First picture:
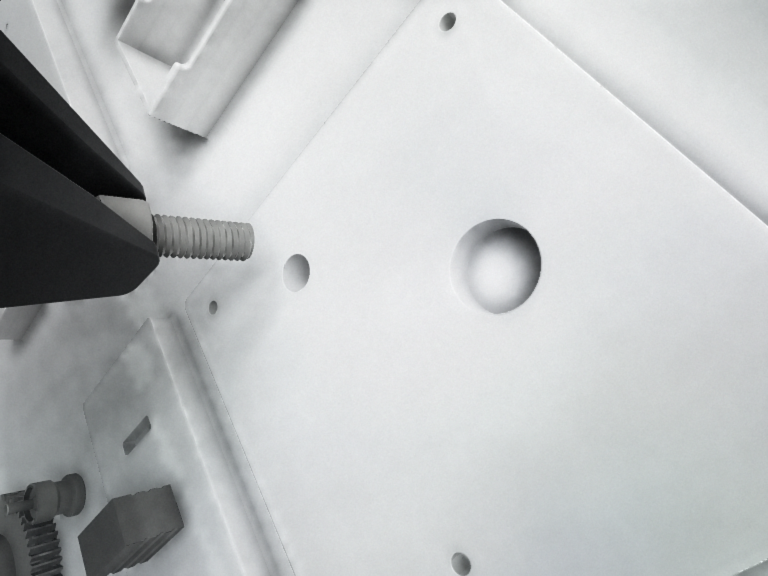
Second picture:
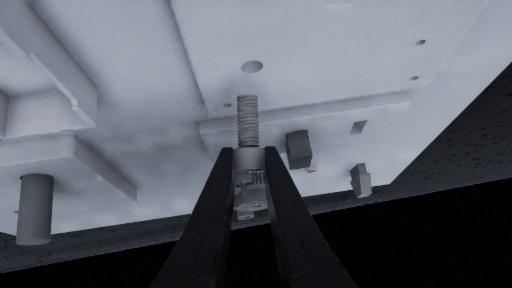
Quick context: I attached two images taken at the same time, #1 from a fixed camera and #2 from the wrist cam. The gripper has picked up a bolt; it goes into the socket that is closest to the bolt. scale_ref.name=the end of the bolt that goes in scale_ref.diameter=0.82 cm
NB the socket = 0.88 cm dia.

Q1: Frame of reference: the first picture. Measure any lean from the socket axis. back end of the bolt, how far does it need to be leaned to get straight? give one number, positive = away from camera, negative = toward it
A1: -15°

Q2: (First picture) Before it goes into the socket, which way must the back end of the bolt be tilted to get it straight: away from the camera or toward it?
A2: The back end must be tilted 15° toward the camera.

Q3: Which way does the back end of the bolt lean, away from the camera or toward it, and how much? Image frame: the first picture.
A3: Away from the camera, 15 degrees.

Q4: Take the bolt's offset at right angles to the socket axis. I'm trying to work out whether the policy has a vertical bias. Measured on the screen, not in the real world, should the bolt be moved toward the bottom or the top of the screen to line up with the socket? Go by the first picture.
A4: Bottom

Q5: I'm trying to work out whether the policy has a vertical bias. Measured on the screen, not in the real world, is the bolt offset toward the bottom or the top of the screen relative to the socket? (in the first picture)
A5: Top

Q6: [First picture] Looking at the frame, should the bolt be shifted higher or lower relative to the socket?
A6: Lower

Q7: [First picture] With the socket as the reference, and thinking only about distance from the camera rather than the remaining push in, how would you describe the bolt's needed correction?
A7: Closer to the camera

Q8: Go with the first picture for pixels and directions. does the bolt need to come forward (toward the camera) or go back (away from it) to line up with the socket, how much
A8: forward, 1 mm

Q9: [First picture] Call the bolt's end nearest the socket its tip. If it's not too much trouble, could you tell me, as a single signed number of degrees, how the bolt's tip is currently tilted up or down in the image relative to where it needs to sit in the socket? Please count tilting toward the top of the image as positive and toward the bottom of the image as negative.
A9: +7°

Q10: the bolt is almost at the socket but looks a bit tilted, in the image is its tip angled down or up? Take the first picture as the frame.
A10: its tip is angled up.
